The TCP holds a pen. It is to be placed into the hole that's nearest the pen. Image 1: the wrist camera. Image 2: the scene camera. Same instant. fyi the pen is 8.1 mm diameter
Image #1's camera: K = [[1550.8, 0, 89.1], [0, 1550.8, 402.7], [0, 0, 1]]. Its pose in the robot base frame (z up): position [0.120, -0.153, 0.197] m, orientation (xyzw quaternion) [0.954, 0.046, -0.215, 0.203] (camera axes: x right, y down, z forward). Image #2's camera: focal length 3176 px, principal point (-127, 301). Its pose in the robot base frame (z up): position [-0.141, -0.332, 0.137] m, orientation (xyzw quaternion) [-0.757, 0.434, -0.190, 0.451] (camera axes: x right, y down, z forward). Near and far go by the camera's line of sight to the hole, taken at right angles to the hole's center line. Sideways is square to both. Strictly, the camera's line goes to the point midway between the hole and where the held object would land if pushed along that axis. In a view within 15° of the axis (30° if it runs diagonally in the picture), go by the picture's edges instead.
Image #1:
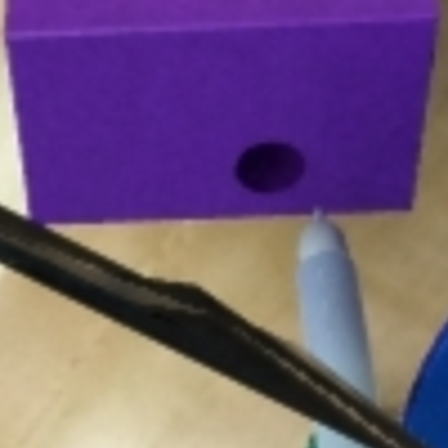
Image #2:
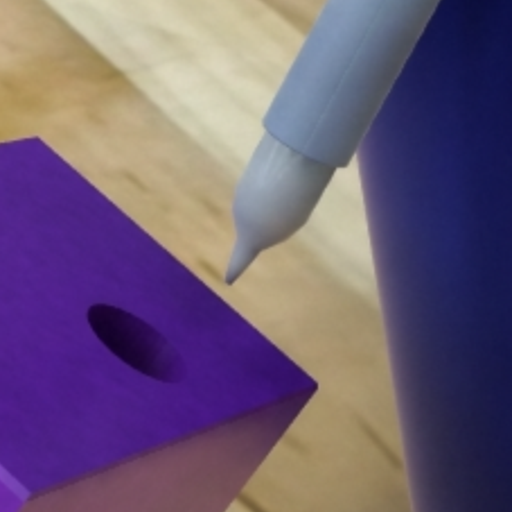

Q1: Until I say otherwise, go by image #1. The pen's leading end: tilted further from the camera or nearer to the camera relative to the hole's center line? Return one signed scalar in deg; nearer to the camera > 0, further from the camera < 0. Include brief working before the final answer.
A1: Leading end at (317, 209)
30 mm back along its center line: (338, 355)
If it were straight, that would be at (336, 376)
The difference has a component of 18.5 px nearer to the camera
At about 4.91 px/mm, that's 18.5 / 4.91 = 3.8 mm
Its back end leans asin(3.8 / 30) = 7° that way, so its leading end points further from the camera
Final answer: -7
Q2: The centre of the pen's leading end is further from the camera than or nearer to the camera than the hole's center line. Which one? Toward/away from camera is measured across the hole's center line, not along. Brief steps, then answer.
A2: Image #1: leading end at (317, 209), hole at (270, 168)
Image #2: leading end at (228, 283), hole at (137, 343)
Let g be the gap along the axis, d the offset away from image #1's camera, and s the offset to the right in image #1
s ≈ 6.0 mm
In image #1 it looks 6.4 mm out along the axis: 0.69 g + 0.72 d - 0.01 s = 6.4
In image #2 it looks 8.6 mm out along the axis: 0.93 g - 0.06 d + 0.37 s = 8.6
Solving: g = 7.0 mm, d = 2.3 mm
Final answer: Further
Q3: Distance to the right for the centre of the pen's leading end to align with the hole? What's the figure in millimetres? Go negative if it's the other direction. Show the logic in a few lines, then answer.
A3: Leading end at (317, 209), hole at (270, 168)
Gap along the axis ≈ 7.0 mm
Pushed straight in, it lands at (313, 174)
Its miss has a component of 42.8 px to the right
Scale that way ≈ 7.08 px/mm
Offset = 42.8 / 7.08 = 6.0 mm
Final answer: -6.0
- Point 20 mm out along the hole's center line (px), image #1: (279, 271)
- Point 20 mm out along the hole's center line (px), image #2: (270, 158)
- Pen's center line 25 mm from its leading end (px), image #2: (368, 27)
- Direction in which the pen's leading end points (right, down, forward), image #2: [-0.42, 0.83, 0.36]
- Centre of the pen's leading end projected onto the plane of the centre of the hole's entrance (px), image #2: (182, 345)
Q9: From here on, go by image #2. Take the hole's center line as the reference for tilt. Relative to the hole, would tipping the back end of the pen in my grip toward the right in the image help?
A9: Yes
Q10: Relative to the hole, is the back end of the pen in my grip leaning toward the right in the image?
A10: No
